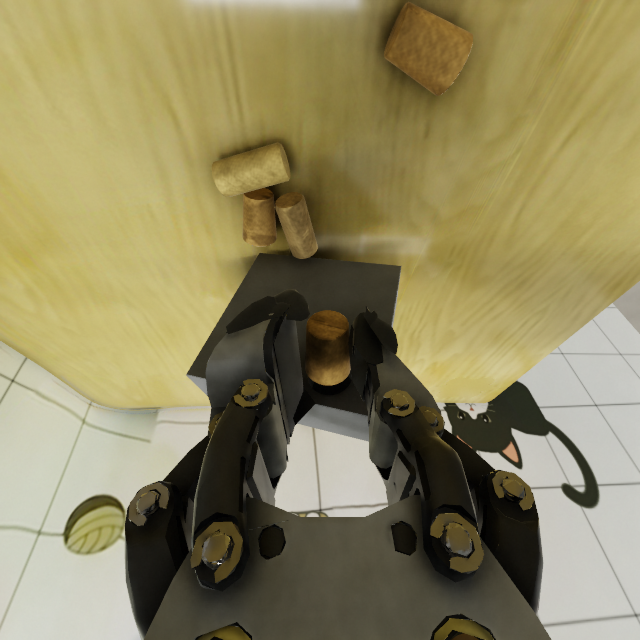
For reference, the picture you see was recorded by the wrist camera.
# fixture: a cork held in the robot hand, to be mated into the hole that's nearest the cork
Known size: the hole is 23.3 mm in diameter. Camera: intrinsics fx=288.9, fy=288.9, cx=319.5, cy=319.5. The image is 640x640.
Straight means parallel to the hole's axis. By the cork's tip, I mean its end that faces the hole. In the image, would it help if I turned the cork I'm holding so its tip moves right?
Yes

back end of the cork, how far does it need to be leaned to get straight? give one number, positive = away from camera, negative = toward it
-5.4°
